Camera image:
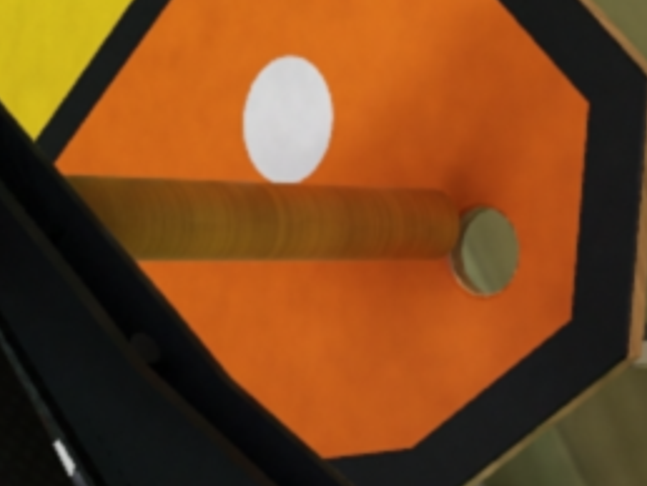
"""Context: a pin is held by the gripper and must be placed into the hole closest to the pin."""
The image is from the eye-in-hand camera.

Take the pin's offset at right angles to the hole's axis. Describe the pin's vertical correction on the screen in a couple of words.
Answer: Move it down

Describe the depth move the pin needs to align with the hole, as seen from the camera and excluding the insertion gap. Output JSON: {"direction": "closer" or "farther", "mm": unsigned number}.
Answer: {"direction": "closer", "mm": 3.8}

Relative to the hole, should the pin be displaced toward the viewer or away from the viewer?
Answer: Toward the viewer
